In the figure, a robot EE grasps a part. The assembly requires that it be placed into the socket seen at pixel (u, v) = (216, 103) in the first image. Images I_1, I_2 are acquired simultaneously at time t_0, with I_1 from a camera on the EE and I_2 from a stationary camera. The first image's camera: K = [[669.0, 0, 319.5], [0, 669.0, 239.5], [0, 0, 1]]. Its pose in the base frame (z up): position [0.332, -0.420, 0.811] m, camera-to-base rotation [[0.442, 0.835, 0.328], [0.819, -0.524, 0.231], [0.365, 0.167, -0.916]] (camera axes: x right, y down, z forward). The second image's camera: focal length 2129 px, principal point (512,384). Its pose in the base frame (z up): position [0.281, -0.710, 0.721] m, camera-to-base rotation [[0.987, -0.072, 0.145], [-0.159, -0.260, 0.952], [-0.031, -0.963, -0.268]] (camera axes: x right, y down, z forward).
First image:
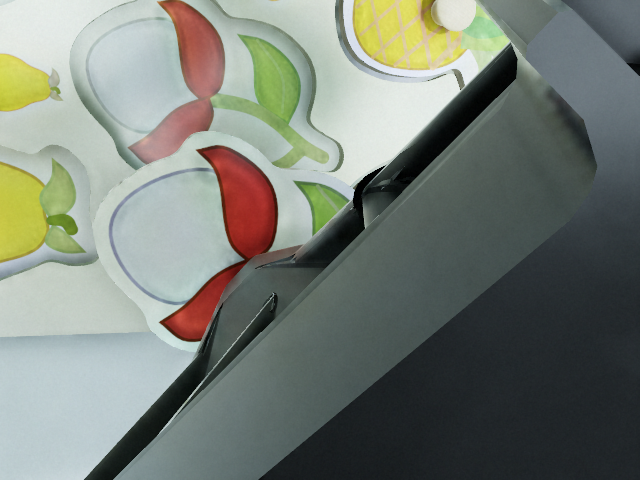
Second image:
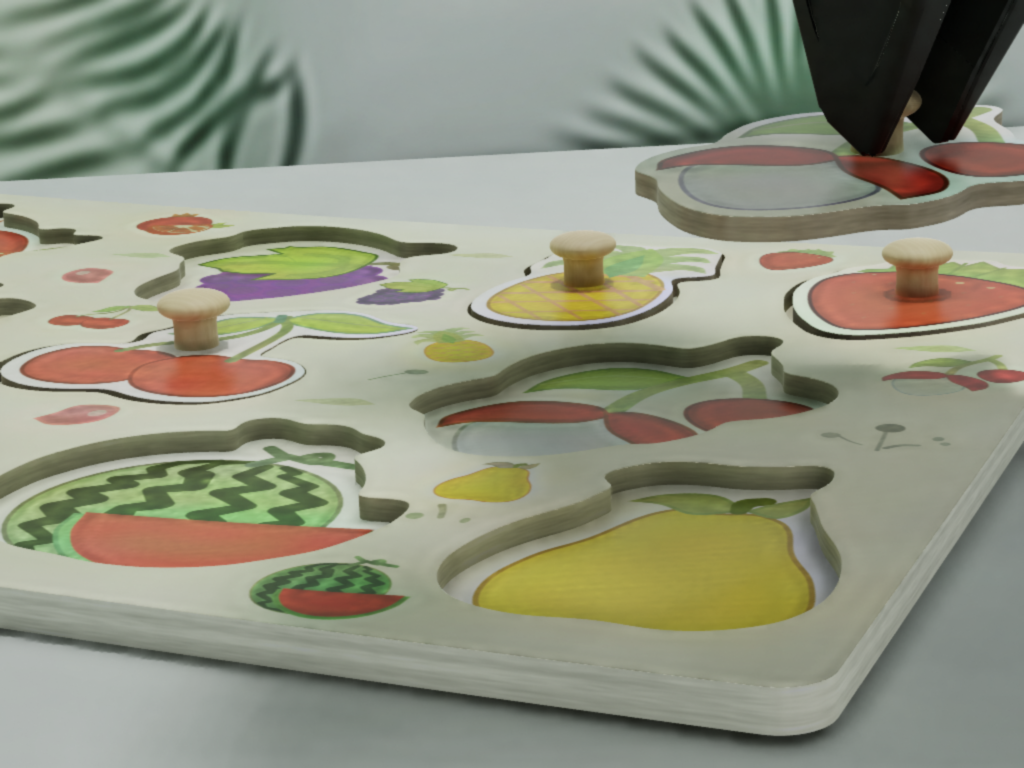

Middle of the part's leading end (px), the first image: (260,263)
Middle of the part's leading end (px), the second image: (853,178)
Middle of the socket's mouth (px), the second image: (619,392)
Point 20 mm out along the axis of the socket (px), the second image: (616,273)
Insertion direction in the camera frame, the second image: [0.03, 0.96, 0.27]
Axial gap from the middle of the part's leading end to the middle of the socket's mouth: 36.4 mm
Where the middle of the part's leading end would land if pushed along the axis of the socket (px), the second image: (850,405)
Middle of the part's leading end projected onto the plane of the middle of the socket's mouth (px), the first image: (224,238)
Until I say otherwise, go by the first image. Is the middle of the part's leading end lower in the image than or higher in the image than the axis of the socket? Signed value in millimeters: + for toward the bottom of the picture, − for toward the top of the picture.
37.7
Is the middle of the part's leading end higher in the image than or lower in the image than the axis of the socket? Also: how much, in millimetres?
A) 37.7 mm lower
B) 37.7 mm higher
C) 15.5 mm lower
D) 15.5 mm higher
A
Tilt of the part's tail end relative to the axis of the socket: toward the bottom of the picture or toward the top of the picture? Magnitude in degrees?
1° down
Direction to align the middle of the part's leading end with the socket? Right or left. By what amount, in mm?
1.5 mm left
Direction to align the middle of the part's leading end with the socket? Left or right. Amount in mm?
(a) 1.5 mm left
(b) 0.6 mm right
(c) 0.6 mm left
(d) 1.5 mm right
a
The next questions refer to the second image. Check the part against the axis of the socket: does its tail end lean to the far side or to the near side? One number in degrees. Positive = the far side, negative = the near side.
-5
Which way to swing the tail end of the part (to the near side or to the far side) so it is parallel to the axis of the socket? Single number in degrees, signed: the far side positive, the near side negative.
5
